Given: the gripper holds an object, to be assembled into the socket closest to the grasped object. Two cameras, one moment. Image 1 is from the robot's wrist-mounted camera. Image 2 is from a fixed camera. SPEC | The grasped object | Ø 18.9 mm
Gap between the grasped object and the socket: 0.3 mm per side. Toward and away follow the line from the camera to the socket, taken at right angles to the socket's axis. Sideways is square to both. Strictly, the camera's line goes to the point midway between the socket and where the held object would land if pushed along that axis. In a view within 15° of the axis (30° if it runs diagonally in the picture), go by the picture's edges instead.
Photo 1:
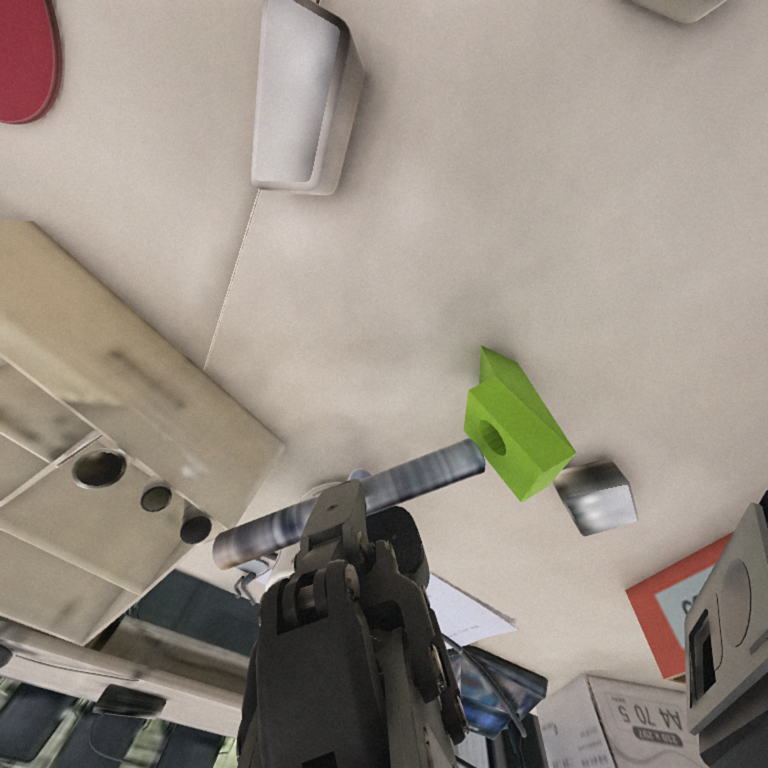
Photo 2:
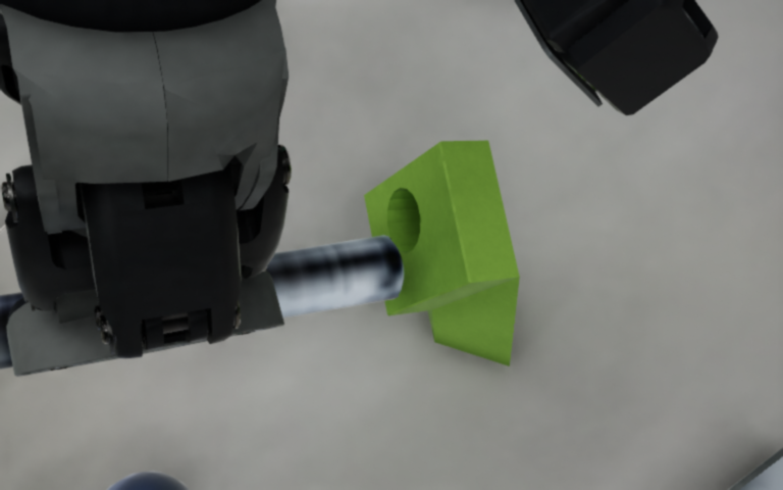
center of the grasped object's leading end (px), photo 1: (478, 453)
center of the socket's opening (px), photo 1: (491, 437)
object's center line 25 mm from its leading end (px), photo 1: (435, 470)
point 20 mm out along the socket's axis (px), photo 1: (457, 456)
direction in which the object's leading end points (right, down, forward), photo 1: [0.94, -0.34, 0.04]
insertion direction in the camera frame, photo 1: [0.89, -0.43, 0.16]
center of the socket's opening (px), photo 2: (403, 220)
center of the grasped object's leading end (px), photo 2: (395, 266)
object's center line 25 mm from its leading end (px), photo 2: (314, 279)
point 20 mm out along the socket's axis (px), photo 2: (344, 224)
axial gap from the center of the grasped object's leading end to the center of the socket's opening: 6 mm
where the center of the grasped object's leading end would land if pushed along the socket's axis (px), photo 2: (411, 264)
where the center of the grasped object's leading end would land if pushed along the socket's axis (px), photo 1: (487, 448)

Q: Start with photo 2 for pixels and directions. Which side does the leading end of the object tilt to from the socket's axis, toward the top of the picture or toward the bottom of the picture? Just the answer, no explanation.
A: up

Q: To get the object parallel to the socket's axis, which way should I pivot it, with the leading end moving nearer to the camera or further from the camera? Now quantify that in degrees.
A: 8.0° further

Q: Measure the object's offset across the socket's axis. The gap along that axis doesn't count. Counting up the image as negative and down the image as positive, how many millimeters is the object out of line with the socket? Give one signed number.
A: +13 mm

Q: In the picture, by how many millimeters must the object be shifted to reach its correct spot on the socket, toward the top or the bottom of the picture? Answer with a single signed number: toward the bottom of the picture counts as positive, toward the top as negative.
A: -13 mm

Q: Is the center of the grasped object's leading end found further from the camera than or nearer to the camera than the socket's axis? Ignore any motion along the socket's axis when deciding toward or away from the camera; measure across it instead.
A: nearer

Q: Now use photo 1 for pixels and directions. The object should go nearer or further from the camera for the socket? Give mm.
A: Nearer, 13 mm.

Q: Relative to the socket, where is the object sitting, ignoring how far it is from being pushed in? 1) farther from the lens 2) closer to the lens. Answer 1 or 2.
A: 1
